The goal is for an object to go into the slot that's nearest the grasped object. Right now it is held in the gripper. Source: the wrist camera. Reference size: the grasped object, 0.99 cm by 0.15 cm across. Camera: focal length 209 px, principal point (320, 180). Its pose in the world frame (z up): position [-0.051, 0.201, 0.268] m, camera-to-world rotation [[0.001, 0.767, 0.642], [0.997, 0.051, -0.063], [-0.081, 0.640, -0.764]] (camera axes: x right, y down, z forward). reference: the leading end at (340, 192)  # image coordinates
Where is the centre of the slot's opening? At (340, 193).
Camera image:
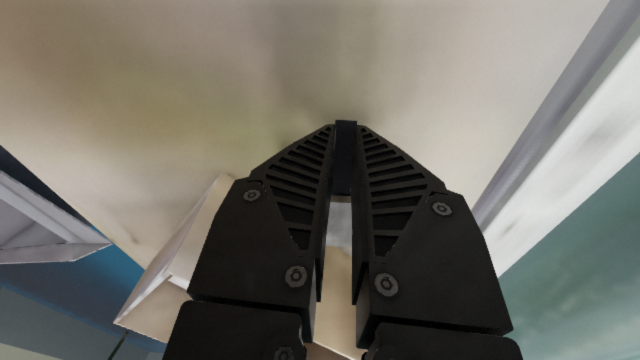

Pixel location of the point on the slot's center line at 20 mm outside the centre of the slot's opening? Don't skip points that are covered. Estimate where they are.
(342, 163)
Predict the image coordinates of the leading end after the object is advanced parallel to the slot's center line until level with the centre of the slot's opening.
(340, 194)
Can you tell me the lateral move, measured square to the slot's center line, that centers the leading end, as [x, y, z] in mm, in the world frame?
[0.0, -0.2, -0.4]
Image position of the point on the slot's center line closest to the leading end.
(340, 192)
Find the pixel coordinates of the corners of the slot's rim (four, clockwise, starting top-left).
(330, 191), (350, 192), (350, 195), (330, 195)
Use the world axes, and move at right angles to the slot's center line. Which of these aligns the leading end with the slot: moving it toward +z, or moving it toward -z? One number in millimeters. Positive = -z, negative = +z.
0.4
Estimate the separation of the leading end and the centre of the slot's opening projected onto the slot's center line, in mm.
1.3
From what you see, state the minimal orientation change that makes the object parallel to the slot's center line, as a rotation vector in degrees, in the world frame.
[0, 14, 1]
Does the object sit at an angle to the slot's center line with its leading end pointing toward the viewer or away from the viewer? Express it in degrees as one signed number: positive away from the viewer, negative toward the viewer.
-15
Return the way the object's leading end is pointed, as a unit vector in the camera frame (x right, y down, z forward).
[-0.02, 0.90, 0.43]
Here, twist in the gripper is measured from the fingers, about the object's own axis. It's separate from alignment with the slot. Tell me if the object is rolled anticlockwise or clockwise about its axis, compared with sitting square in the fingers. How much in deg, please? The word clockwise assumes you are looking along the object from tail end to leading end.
9° clockwise
